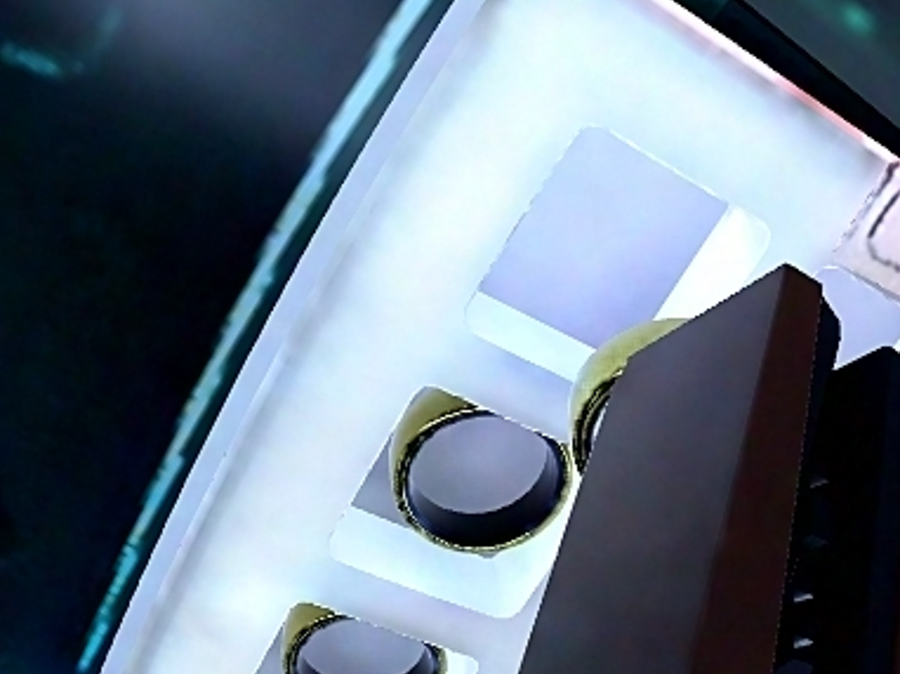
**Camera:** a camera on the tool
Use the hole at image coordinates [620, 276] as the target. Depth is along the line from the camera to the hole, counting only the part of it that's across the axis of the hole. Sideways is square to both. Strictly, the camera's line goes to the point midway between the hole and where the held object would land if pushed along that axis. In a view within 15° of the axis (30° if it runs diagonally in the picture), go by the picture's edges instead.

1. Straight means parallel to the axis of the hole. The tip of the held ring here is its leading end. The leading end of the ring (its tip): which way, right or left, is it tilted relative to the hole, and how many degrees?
Right, 10.0°
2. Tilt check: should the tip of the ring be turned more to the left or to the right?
left
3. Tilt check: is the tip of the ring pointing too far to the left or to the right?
right
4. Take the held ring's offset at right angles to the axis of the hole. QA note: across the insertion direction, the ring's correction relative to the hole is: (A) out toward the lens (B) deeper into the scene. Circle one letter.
A
